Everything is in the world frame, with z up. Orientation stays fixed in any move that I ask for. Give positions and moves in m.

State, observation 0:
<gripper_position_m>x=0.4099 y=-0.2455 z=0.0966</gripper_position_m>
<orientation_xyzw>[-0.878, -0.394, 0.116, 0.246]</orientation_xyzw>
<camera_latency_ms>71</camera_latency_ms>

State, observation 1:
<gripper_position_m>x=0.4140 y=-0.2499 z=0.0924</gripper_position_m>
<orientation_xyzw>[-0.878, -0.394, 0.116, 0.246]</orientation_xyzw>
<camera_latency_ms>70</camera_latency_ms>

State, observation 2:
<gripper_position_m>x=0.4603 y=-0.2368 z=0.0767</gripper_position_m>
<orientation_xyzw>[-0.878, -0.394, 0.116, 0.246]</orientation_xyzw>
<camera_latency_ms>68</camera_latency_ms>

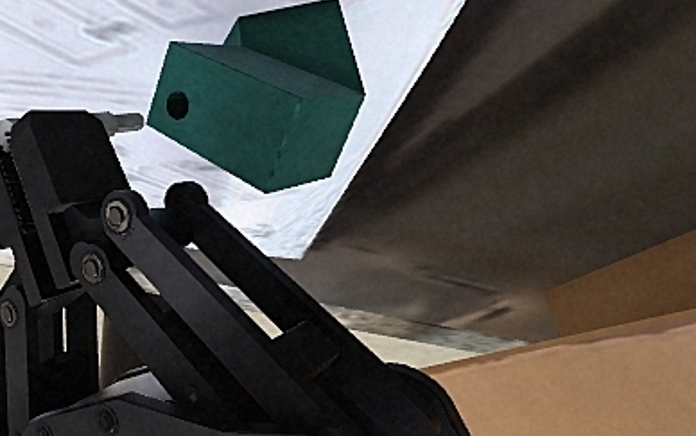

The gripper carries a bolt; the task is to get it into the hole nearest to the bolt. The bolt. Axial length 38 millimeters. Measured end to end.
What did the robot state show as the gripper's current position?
x=0.4603 y=-0.2368 z=0.0767
